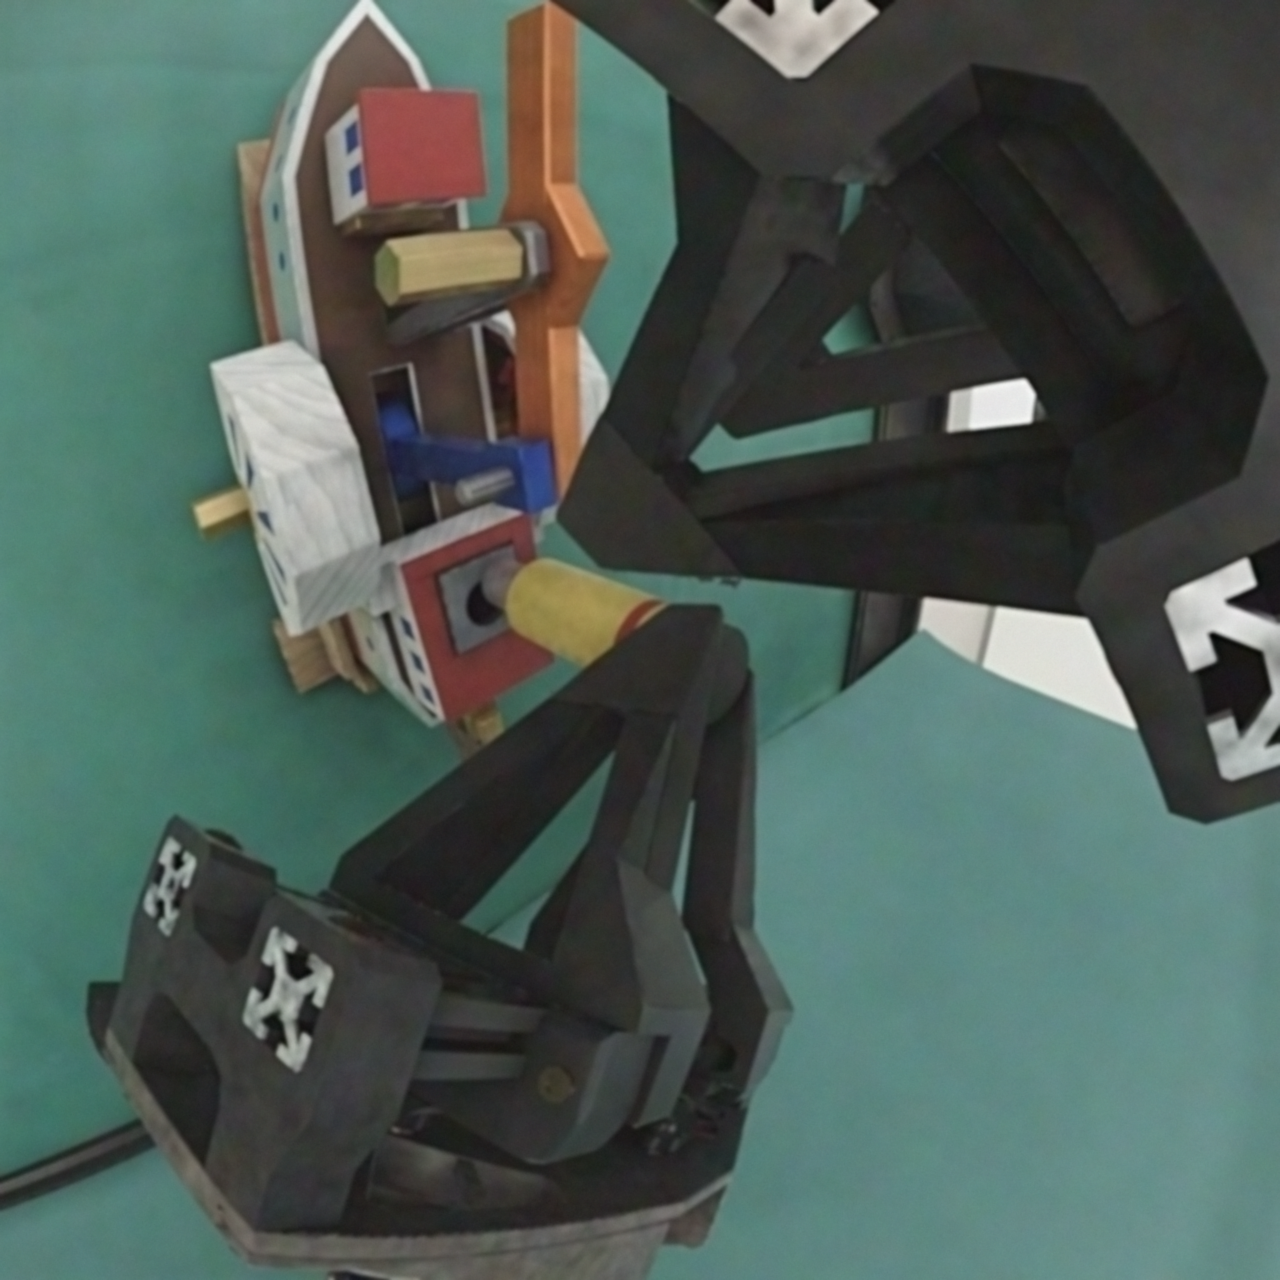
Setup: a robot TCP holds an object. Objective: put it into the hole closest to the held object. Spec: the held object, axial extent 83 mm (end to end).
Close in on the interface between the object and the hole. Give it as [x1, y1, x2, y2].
[400, 450, 630, 680]
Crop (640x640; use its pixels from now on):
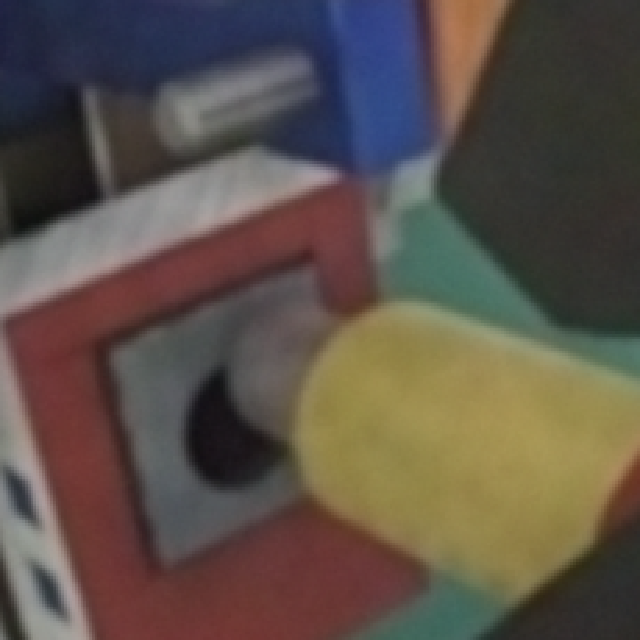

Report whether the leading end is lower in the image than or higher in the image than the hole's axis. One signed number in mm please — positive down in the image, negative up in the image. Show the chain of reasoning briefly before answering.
Leading end at (273, 362), hole at (241, 424)
Gap along the axis ≈ 0.8 mm
Pushed straight in, it lands at (268, 360)
Its miss has a component of 69.9 px up in the image
Scale that way ≈ 9.41 px/mm
Offset = 69.9 / 9.41 = 7.4 mm
=> -7.4

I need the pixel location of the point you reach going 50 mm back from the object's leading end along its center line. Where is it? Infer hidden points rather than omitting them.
(588, 500)

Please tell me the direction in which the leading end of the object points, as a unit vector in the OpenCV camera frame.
[-0.70, -0.30, 0.65]

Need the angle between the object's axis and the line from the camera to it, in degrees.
36°
